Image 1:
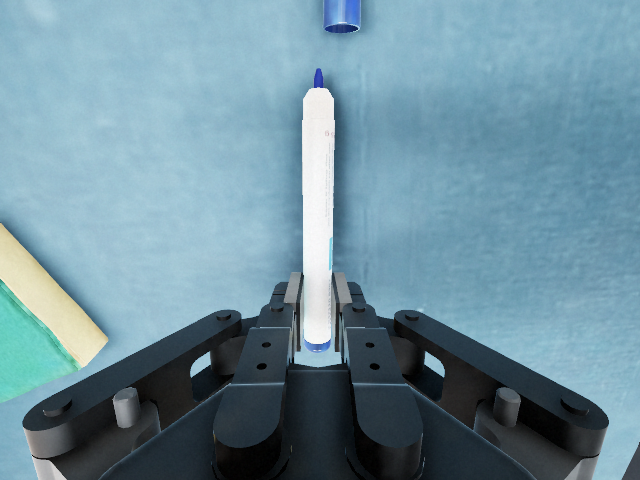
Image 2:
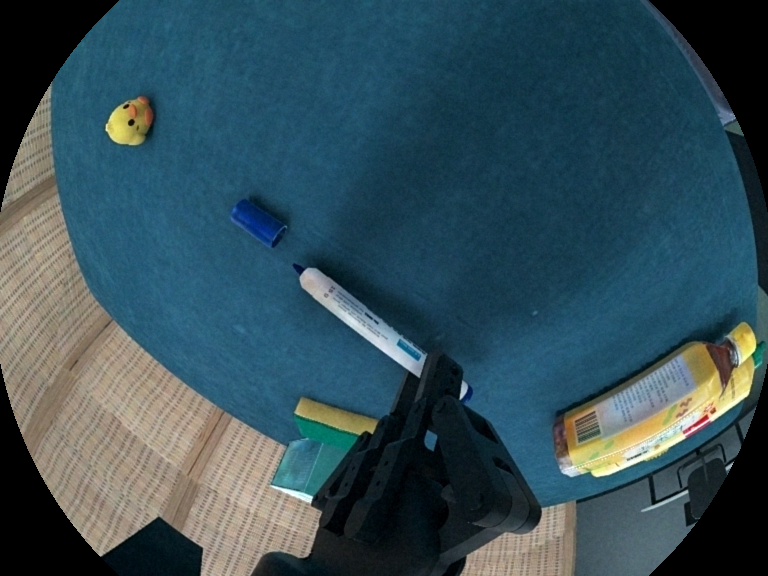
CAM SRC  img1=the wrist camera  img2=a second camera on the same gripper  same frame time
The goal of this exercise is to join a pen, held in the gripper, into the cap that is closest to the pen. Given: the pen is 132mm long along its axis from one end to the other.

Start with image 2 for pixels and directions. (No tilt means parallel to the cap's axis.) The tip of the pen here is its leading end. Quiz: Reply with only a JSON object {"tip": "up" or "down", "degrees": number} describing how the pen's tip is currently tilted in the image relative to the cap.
{"tip": "up", "degrees": 5.2}
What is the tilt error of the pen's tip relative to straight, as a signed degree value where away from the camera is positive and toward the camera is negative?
+5.2°
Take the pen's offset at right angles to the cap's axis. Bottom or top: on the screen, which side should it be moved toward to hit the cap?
top
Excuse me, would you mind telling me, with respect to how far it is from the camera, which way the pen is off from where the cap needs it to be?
Too far from the camera
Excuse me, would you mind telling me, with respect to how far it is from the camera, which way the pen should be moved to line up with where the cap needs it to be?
Nearer the camera
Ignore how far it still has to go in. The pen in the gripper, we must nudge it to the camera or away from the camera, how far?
To the camera, 5.0 mm.
